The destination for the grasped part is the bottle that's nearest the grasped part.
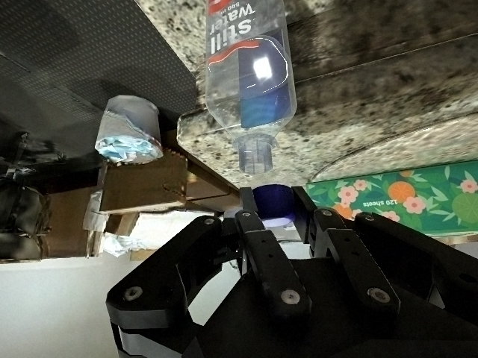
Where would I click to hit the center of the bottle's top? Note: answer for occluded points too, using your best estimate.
[256, 168]
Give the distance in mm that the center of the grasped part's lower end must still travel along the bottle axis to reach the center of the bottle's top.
18.7 mm
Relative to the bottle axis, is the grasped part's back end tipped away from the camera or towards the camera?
Towards
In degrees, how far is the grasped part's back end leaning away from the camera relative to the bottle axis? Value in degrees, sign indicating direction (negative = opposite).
-6
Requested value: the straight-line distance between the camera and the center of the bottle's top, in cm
17.6 cm
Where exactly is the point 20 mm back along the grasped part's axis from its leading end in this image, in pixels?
[273, 221]
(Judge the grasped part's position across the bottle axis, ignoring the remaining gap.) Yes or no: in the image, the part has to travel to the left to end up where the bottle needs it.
Yes
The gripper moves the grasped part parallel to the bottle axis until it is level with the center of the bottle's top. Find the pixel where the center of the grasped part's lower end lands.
[268, 167]
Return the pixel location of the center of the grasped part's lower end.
[271, 192]
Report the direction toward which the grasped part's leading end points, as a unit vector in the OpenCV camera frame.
[-0.03, -0.91, 0.42]
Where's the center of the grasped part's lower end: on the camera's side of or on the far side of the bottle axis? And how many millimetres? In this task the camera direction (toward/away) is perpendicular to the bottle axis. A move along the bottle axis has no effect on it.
Camera's side, 1.3 mm
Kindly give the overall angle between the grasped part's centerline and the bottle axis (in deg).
6°
